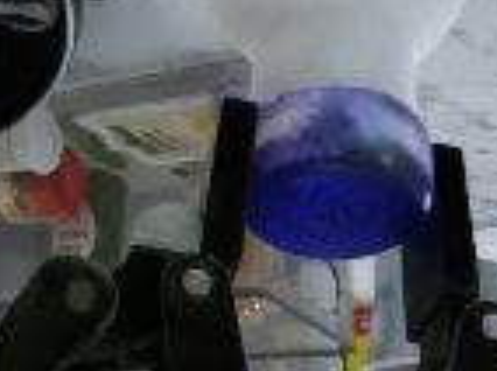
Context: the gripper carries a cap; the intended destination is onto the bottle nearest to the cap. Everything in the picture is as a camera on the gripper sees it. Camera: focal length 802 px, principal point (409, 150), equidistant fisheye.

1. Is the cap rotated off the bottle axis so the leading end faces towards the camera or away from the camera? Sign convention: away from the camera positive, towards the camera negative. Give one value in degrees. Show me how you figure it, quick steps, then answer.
If it were straight, the cap would be seen about 65° from end-on
It's seen about 51° from end-on
Its back end leans 65 - 51 = 14° towards the camera, so its leading end points away from the camera
=> 14

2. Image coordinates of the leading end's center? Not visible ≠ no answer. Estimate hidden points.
(334, 150)

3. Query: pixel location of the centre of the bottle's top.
(333, 128)

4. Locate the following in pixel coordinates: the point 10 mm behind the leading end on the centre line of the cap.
(333, 189)

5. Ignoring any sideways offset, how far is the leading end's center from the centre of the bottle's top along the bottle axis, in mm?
6.8 mm

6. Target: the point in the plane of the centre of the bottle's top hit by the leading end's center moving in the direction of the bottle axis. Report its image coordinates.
(334, 121)

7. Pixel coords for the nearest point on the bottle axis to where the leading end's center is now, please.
(333, 156)
